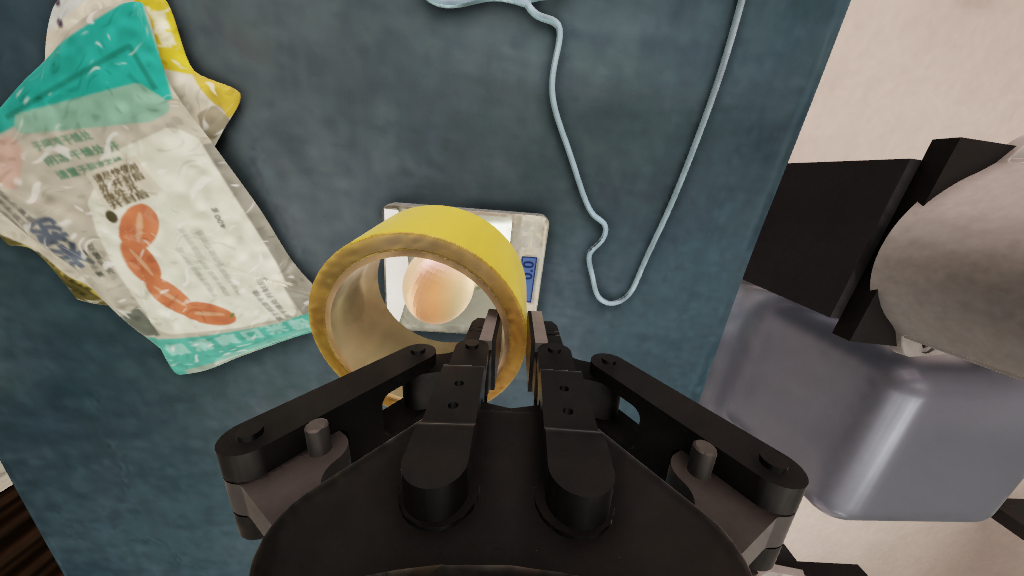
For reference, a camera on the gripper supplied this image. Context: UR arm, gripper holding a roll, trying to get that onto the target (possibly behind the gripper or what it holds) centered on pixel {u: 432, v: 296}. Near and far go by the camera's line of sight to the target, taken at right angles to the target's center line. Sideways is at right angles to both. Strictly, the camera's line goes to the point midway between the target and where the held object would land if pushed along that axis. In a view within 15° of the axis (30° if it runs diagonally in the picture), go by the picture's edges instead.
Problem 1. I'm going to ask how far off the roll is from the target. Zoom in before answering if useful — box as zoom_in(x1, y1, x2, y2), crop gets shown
zoom_in(300, 140, 570, 410)
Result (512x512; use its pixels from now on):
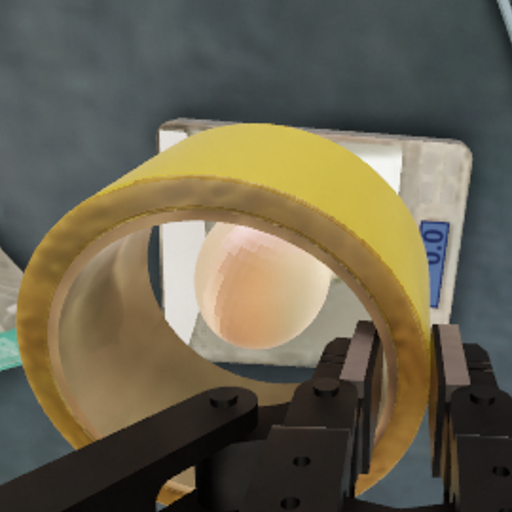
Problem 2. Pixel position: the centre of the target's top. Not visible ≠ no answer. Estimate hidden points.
(251, 296)
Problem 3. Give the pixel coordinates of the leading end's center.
(272, 281)
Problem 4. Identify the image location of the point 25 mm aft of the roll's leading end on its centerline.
(252, 320)
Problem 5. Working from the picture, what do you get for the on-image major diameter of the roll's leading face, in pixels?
321
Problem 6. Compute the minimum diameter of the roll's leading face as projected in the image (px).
276
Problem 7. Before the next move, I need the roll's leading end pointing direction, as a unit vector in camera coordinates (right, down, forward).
[0.04, -0.44, 0.90]
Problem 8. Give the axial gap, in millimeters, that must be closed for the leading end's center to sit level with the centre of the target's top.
8.2 mm
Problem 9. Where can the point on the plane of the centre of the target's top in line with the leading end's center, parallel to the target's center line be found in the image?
(276, 273)
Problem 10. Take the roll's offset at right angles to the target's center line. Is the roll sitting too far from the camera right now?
No
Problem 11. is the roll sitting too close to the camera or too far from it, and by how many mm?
too close to the camera, 11.7 mm
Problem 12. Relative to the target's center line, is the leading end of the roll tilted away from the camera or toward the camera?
Toward
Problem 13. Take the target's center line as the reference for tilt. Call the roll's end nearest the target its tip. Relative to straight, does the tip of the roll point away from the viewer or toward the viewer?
toward
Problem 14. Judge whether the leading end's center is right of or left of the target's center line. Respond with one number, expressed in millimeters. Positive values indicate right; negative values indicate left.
3.7
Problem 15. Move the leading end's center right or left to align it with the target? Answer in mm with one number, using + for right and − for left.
-3.7
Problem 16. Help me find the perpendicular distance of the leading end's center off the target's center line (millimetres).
12.3
